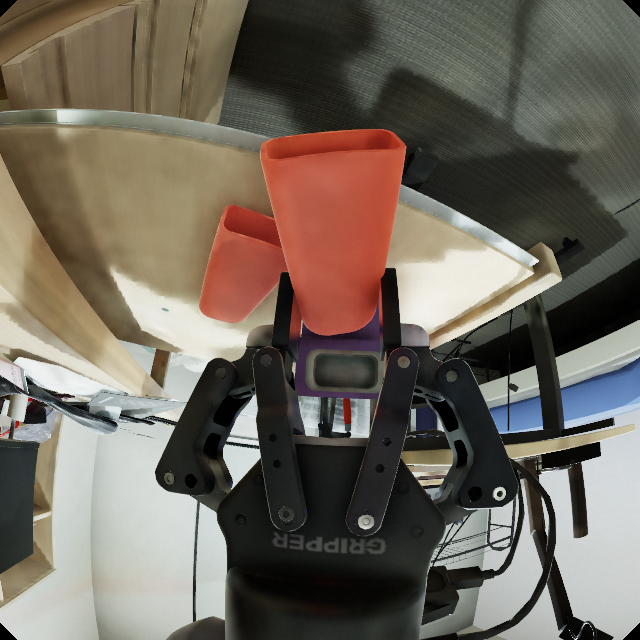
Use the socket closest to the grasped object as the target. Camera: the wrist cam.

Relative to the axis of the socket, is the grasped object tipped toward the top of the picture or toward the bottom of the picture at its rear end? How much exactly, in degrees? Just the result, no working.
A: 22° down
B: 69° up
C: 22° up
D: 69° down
C
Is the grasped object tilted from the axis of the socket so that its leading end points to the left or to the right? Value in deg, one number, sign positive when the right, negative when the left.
1
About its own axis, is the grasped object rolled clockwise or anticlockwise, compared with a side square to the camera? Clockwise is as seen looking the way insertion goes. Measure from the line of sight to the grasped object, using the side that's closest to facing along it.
anticlockwise
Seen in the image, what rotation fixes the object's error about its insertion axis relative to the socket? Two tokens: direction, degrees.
clockwise 12
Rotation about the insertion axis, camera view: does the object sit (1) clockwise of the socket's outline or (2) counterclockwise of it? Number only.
2
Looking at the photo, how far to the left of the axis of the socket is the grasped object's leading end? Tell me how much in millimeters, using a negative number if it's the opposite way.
5
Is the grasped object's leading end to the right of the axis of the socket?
no
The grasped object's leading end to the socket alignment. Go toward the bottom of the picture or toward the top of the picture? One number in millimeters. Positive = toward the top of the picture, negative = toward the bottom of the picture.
-26
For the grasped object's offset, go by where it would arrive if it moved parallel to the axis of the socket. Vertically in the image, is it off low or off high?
High
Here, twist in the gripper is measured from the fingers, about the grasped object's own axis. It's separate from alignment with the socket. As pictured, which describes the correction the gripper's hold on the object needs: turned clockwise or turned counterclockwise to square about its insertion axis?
It needs to be turned clockwise.
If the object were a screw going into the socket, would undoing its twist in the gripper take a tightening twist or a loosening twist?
It would take a tightening twist of 11 degrees.
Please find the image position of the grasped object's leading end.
(338, 323)
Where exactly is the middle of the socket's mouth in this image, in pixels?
(345, 371)
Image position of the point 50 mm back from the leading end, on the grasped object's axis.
(336, 258)
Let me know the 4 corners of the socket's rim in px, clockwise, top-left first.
(314, 352), (378, 355), (377, 389), (312, 386)
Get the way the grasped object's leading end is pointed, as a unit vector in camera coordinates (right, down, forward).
[0.06, 0.56, 0.82]
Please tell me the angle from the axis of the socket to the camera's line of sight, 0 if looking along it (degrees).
3°
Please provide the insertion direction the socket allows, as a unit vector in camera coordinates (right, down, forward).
[0.05, 0.21, 0.98]
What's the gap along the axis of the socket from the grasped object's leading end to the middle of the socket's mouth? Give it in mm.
Unclear from nearly end-on: about 3 to 22 mm. A side view would settle it.
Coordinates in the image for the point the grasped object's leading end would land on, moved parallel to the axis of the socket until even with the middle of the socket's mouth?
(337, 329)
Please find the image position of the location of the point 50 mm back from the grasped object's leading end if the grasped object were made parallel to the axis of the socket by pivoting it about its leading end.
(339, 298)
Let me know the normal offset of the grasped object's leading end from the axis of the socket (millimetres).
26 mm
